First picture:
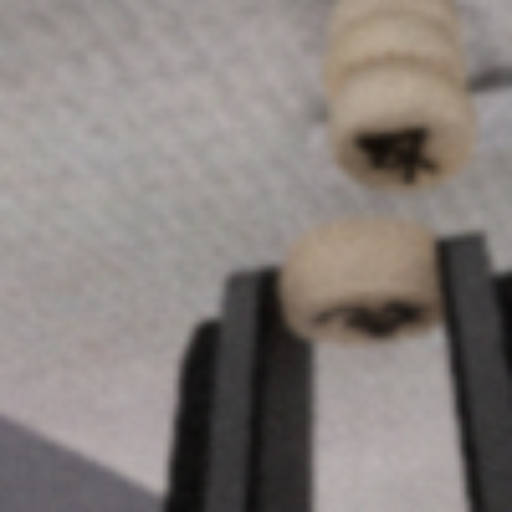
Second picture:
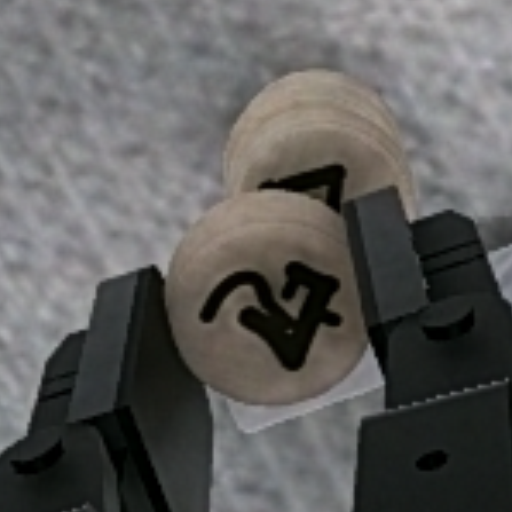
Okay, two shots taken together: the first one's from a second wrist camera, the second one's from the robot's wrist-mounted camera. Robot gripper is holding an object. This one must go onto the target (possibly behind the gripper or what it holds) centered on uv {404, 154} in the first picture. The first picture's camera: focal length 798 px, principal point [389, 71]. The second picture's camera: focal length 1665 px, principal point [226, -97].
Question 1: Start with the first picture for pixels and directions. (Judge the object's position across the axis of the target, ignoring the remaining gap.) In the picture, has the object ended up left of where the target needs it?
Yes
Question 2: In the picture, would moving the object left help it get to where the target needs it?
No
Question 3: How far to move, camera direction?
1.4 mm toward the camera.
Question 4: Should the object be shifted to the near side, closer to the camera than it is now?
Yes
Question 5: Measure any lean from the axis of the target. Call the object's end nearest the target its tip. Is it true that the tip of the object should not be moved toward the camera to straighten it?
Yes
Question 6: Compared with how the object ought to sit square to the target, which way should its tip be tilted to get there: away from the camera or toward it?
Away from the camera
